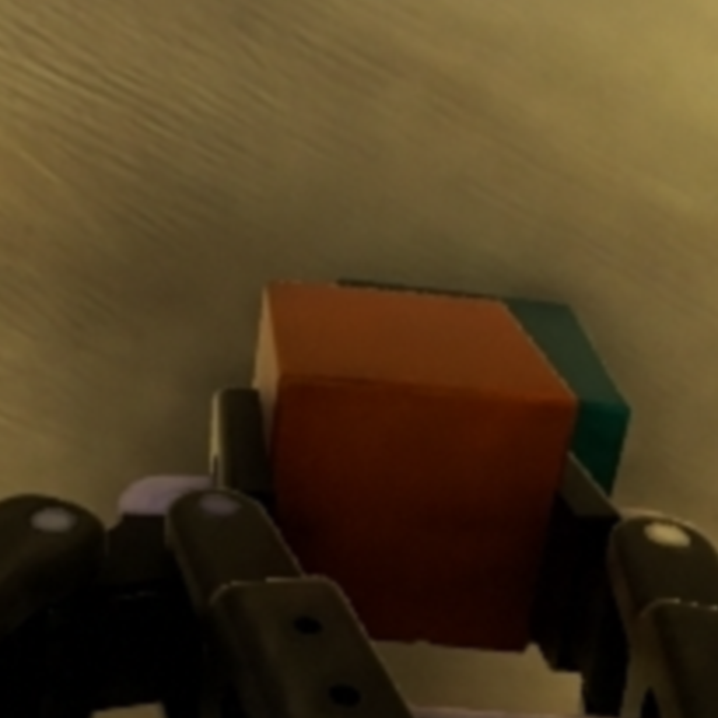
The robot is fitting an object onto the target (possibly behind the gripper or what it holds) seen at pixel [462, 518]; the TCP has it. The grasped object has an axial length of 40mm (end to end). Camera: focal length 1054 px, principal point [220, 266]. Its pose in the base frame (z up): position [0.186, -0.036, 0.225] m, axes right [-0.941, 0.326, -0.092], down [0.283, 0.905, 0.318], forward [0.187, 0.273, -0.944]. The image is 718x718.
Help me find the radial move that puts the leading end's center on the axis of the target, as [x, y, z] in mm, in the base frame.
[-8.7, 29.7, 0.0]
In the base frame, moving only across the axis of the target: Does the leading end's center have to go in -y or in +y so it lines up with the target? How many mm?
29.7 mm +y
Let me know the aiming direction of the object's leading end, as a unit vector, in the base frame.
[0.09, 0.00, -1.00]
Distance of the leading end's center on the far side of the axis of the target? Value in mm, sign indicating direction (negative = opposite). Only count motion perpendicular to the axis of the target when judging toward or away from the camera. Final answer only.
-28.3
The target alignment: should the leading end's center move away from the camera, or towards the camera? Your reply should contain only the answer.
Away
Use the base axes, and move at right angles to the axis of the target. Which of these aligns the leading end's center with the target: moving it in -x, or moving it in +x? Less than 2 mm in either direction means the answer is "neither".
-x
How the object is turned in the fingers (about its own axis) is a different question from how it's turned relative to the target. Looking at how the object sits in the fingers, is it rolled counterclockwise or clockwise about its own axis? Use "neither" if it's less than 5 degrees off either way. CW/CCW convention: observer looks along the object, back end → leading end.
neither
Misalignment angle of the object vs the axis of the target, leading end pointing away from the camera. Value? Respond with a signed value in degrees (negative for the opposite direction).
1
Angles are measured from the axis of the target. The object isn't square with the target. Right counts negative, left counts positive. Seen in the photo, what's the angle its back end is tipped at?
-5°
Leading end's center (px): [368, 397]
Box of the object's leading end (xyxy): [240, 277, 503, 509]
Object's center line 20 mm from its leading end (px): [385, 452]
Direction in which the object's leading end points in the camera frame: [0.00, -0.29, 0.96]
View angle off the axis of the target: 32 degrees
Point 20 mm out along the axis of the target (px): [477, 586]
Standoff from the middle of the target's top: 4.7 mm
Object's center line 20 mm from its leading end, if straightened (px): [373, 455]
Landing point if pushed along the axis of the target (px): [367, 385]
